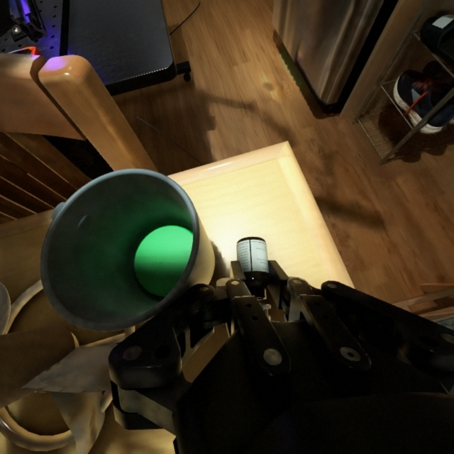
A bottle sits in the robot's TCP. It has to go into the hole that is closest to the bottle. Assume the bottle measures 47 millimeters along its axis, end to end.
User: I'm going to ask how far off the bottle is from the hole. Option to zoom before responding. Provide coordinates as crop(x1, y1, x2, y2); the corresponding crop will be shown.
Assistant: crop(210, 210, 310, 310)
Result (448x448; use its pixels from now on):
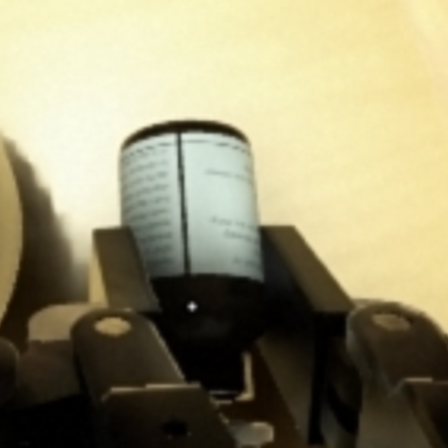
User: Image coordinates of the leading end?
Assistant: (200, 397)
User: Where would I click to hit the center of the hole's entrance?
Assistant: (201, 423)
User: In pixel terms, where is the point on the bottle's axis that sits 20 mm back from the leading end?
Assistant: (192, 281)
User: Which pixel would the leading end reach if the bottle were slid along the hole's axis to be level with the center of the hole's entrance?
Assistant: (201, 425)
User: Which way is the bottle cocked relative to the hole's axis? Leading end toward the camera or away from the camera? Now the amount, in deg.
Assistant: 8° toward
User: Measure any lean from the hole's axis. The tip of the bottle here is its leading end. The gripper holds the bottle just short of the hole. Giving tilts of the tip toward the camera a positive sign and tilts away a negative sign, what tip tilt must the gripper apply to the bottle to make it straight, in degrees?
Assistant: -8°
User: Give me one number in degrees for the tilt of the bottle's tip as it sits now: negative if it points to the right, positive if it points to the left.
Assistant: -2°
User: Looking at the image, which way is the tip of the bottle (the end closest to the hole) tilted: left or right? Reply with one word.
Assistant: right
